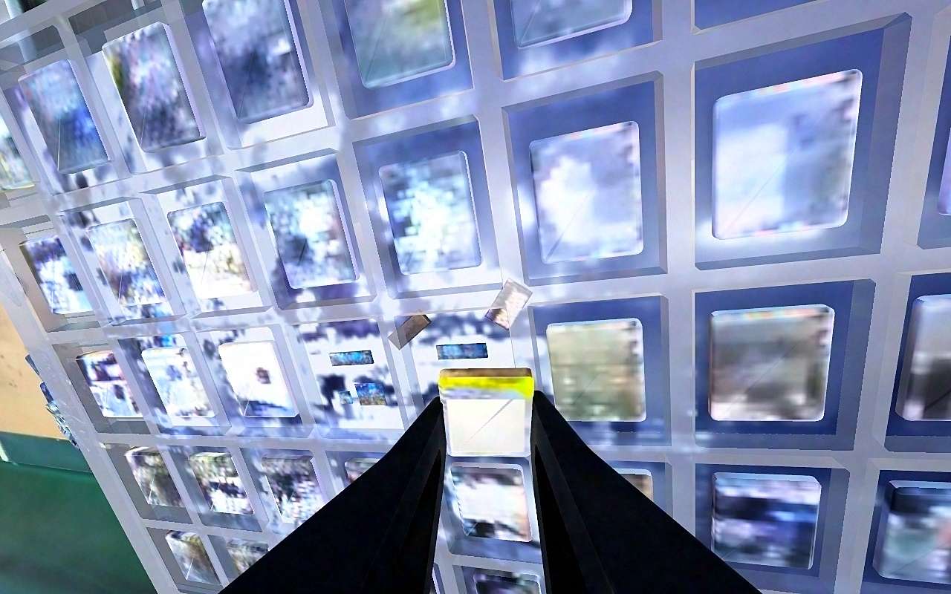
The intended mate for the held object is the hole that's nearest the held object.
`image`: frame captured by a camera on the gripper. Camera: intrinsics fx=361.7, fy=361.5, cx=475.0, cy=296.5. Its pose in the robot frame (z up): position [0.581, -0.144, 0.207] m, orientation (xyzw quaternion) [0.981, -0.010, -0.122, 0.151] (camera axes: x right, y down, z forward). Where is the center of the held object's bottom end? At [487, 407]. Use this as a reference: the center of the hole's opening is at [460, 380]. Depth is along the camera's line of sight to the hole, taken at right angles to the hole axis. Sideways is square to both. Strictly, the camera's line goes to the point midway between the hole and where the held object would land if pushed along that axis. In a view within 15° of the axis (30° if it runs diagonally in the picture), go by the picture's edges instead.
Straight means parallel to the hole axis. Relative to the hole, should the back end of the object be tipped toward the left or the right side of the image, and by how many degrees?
Toward the left side, 14 degrees
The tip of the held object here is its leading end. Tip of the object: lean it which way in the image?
Right
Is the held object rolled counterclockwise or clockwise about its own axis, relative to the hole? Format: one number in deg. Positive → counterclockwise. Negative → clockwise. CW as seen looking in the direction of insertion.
-8
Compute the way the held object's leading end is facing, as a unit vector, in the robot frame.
[-0.18, 0.21, -0.96]
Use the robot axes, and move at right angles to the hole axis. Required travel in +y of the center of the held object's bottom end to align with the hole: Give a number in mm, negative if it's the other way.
5.2
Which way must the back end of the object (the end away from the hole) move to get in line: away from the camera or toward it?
Toward it
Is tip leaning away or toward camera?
toward
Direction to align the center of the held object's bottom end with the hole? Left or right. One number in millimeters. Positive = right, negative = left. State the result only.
-11.2
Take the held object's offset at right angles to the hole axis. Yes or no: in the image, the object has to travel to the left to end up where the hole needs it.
Yes
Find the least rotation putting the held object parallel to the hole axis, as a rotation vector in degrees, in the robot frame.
[-12, -10, 0]
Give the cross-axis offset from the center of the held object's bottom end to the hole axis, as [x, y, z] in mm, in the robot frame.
[-9.9, 5.2, 0.0]
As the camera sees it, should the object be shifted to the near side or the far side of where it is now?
the near side
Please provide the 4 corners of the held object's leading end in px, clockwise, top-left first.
[439, 366], [532, 365], [530, 444], [449, 443]
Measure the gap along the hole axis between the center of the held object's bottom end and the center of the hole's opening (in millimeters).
5.8 mm
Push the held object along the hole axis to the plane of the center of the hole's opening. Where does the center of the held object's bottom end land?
[491, 397]
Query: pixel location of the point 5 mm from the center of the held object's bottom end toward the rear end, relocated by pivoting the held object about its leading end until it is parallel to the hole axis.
[484, 417]
